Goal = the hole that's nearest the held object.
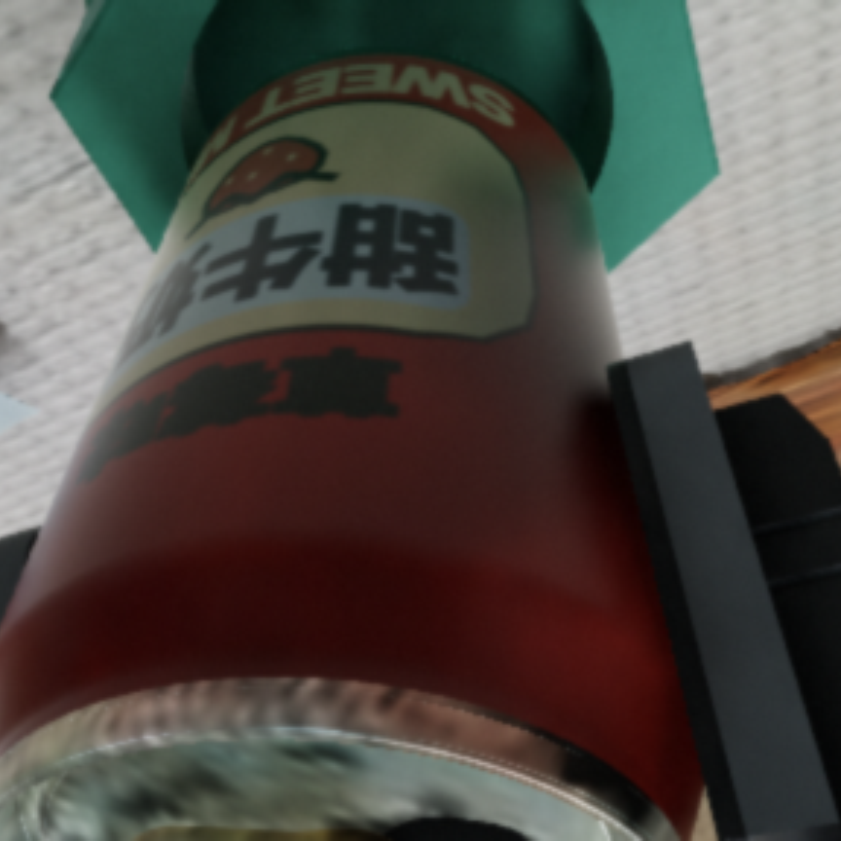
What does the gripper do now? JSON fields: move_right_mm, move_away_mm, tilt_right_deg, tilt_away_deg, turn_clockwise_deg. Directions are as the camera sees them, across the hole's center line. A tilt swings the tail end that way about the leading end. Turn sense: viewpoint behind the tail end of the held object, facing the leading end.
{"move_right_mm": 2.0, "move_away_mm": -11.3, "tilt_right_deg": 4, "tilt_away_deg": 4, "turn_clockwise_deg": 0}
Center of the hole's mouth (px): (397, 138)
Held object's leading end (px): (387, 245)
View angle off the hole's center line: 28.7 degrees
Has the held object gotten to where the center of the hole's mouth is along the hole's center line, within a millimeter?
No
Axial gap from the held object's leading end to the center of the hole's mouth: 0.0070 m
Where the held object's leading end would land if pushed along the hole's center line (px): (386, 216)
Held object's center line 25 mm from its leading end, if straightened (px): (393, 373)
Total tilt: 5.8 degrees
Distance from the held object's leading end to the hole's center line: 0.0114 m
